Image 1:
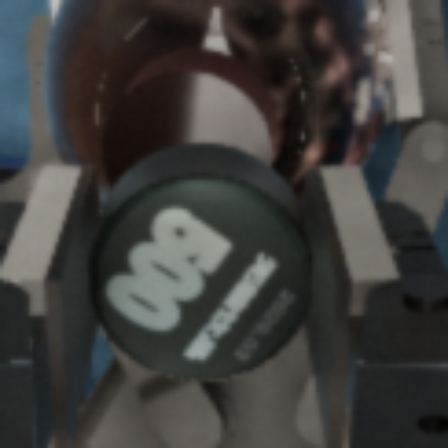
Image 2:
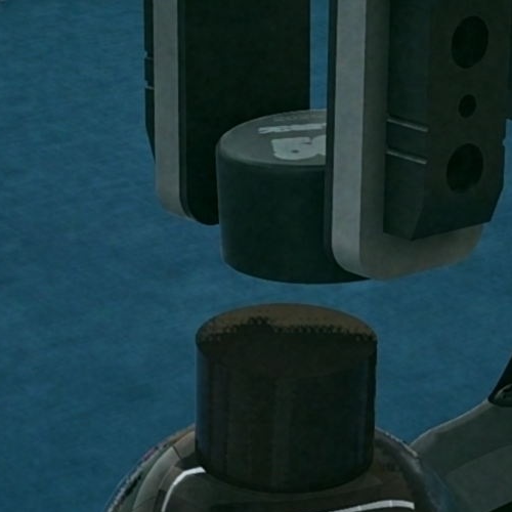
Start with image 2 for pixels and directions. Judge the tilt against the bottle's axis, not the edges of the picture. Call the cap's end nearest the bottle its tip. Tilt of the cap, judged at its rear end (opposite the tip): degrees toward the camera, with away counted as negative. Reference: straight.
-4°

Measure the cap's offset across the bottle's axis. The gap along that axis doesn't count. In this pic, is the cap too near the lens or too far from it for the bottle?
Too far

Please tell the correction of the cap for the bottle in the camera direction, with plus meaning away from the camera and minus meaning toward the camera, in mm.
-8.8 mm

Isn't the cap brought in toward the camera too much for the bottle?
No

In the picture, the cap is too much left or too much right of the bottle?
Too much right

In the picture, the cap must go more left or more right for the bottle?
More left

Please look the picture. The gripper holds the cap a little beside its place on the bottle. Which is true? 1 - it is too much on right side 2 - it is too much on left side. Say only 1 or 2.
1

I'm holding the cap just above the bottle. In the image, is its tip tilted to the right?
Yes

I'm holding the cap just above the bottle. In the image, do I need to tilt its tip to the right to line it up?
No

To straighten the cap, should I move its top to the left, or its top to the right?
Top to the right
